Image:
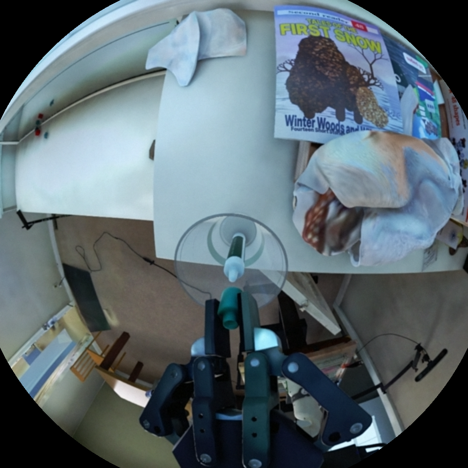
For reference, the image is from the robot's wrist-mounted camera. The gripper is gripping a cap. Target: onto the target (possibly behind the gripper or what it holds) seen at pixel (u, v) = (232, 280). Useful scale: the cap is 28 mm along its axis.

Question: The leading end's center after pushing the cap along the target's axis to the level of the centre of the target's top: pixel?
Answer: [235, 282]
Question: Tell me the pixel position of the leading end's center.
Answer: [233, 296]
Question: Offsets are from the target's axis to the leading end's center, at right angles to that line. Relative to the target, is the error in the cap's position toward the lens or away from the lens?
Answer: Away from the lens
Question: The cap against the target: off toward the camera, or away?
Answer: away
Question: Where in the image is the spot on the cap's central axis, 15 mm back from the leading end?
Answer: [232, 310]
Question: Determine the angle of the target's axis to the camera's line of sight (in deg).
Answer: 33°
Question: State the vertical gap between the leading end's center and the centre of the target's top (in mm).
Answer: 18 mm
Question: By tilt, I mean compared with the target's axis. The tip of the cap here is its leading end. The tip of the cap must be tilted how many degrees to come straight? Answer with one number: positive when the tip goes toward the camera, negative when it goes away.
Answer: -4°
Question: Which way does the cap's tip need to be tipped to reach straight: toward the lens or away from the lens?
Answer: Away from the lens, by 4°.
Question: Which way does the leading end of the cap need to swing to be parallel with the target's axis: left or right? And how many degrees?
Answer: right, 2°
